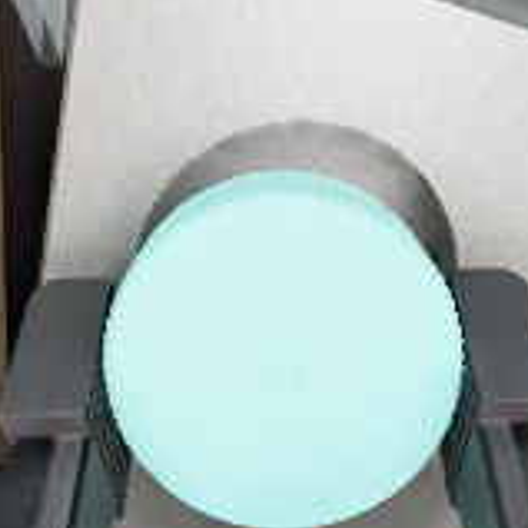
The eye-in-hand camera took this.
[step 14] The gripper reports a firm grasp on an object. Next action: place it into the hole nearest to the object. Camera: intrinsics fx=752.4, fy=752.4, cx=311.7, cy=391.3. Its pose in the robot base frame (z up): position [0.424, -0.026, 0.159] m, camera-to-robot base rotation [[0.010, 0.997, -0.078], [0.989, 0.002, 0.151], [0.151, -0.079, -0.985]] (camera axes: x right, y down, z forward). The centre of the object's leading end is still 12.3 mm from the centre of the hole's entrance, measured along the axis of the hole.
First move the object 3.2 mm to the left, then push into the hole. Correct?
No. That move goes the wrong way. Swing the object's tail end 3° to the right and 9° further from the camera, pivoting on its leading end. Move the object 3.2 mm to the right. Then guide it straight in.
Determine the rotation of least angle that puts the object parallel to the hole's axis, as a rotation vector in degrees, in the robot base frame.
[-4, 8, 3]
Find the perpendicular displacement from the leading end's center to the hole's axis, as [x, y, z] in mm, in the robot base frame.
[-0.6, 3.1, 0.4]
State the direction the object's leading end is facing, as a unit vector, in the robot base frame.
[-0.43, 0.09, -0.90]
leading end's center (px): [283, 337]
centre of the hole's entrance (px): [299, 291]
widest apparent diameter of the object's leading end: 322 px
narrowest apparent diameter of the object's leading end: 308 px
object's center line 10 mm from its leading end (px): [285, 367]
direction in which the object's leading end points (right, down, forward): [-0.05, -0.35, 0.93]
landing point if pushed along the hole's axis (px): [274, 296]
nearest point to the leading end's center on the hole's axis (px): [312, 332]
